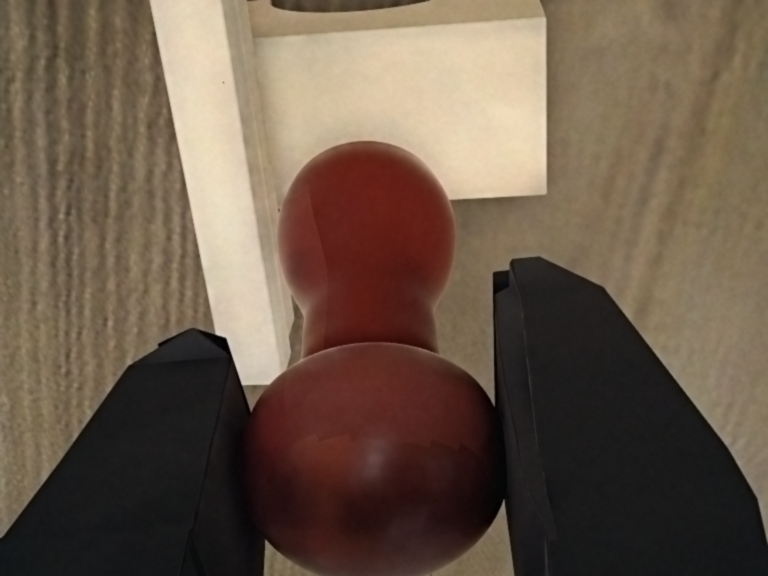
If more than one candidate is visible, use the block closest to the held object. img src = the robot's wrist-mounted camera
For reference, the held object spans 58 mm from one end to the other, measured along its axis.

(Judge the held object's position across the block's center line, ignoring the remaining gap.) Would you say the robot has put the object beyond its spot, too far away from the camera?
Yes

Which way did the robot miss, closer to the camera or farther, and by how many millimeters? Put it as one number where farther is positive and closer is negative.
+6.1 mm

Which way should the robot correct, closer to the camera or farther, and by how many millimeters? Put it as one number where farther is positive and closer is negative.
-6.1 mm

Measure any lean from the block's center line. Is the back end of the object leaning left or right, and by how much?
Right, 7.2°

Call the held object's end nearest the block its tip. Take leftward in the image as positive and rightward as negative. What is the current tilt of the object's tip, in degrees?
7.2°

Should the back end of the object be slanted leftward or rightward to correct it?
It should be slanted leftward.

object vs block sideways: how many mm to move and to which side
3.9 mm, right

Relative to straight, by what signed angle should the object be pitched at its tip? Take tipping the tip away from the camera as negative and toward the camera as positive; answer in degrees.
-8.2°

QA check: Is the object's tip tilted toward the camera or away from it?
The tip is tilted 8.2° toward the camera.
